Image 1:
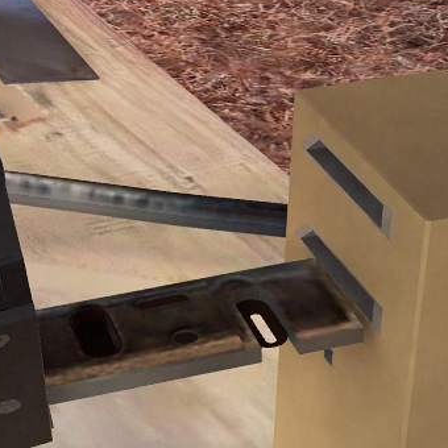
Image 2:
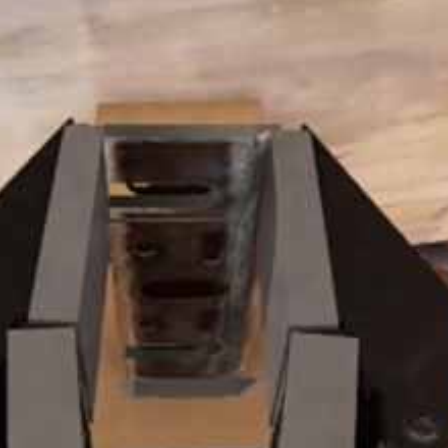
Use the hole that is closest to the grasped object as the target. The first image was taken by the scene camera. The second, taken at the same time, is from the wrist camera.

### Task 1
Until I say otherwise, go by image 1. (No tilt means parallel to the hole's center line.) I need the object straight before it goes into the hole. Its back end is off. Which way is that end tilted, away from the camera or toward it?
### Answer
Away from the camera.
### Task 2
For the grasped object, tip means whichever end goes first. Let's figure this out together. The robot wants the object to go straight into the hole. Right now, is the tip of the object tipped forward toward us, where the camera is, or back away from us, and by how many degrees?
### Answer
Forward toward us, 5 degrees.
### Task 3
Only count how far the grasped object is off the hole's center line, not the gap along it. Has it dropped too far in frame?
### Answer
Yes
